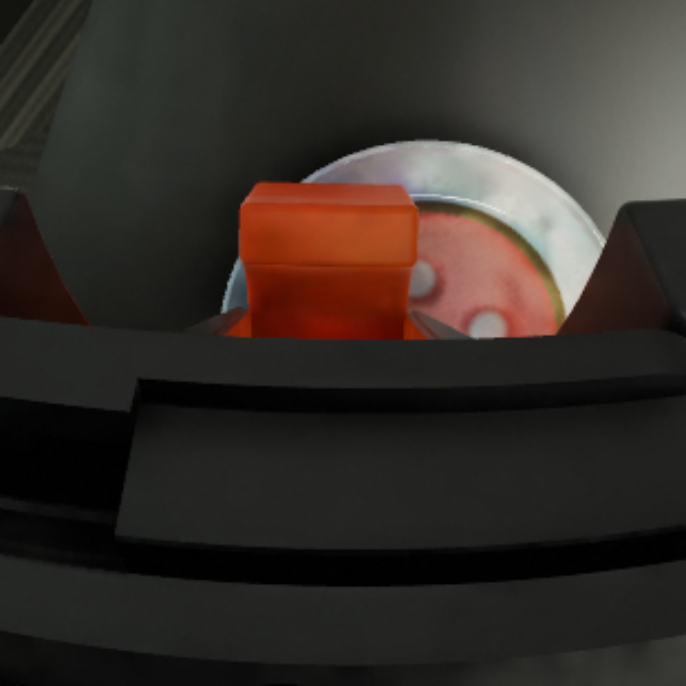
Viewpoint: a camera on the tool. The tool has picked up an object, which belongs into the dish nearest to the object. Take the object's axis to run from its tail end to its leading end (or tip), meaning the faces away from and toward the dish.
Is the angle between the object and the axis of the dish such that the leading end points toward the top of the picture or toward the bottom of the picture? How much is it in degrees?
Up, 9 degrees

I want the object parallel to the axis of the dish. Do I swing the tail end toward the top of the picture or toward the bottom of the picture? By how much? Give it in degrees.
Up, 9 degrees

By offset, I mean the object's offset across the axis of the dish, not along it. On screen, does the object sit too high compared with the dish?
Yes

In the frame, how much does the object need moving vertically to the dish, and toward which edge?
4.8 mm, toward the bottom edge

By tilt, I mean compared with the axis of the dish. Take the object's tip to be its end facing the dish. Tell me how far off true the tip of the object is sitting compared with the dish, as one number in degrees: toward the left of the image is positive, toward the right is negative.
7°

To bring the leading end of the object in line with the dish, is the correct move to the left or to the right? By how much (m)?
Right, 0.0193 m
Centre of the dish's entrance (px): (424, 346)
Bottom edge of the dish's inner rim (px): (422, 530)
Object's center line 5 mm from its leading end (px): (327, 336)
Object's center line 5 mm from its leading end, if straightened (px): (324, 332)
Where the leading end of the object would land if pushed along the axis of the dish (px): (332, 324)
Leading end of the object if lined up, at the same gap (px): (423, 352)
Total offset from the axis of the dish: 0.0199 m
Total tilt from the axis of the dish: 11 degrees
